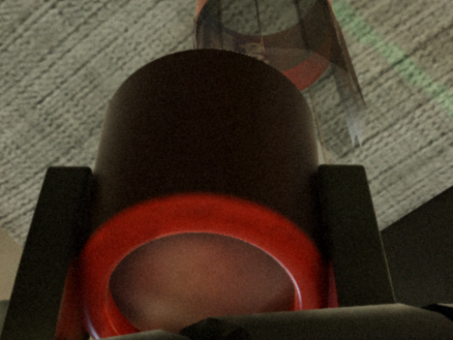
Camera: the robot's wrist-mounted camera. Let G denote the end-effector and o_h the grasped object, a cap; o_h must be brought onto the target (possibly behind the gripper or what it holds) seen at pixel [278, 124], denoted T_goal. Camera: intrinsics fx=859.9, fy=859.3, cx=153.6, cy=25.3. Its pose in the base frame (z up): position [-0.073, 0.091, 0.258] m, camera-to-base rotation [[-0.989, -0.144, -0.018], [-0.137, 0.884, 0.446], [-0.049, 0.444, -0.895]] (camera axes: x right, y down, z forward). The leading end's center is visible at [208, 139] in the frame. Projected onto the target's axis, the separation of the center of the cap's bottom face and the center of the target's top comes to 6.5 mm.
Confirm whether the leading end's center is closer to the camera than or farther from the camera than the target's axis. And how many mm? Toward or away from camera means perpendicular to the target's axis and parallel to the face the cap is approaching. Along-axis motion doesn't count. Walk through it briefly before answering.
Leading end at [208, 139], target at [278, 124]
Gap along the axis ≈ 6.5 mm
Pushed straight on, it lands at [207, 119]
Its miss has a component of 9.2 px closer to the camera
Scale that way ≈ 4.52 px/mm
Offset = 9.2 / 4.52 = 2.0 mm
=> 2.0 mm closer
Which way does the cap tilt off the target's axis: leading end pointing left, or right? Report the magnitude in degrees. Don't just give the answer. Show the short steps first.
Leading end at [208, 139]
30 mm back along its center line: [206, 261]
If it were straight, that would be at [209, 252]
The difference has a component of 4.6 px left
At about 6.68 px/mm, that's 4.6 / 6.68 = 0.7 mm
Its tail end leans asin(0.7 / 30) = 1° that way, so its leading end points right
=> 1° right
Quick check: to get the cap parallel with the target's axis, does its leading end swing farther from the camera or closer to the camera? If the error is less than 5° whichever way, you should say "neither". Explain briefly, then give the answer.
If it were straight, the cap would be seen about 34° from end-on
It's seen about 37° from end-on
Its tail end leans 37 - 34 = 3° farther from the camera, so its leading end points closer to the camera
=> neither
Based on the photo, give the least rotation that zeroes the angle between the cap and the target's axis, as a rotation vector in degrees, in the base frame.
[4, 0, 0]
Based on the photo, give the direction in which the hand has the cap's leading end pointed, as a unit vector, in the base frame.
[-0.01, -0.06, -1.00]
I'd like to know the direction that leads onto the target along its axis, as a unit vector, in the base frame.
[0.00, 0.00, -1.00]
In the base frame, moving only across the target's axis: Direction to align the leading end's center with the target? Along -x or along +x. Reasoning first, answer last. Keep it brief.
Move right ≈ 12.9 mm, along [-0.97, -0.25, 0.00]
Move farther from the camera ≈ 2.0 mm, along [-0.25, 0.97, 0.00]
x: 12.9 × -0.97 + 2.0 × -0.25 = -13.0 mm
=> -x
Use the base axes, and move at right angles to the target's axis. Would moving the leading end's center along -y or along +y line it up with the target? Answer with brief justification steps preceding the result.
Move right ≈ 12.9 mm, along [-0.97, -0.25, 0.00]
Move farther from the camera ≈ 2.0 mm, along [-0.25, 0.97, 0.00]
y: 12.9 × -0.25 + 2.0 × 0.97 = -1.3 mm
=> -y
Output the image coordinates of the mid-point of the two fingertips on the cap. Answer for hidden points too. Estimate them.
[209, 208]
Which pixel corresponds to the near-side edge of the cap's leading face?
[198, 47]
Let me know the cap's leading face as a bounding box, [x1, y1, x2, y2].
[102, 47, 315, 220]
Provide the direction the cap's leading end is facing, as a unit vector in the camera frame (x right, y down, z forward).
[0.06, -0.50, 0.87]
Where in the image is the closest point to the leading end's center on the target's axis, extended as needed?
[280, 143]
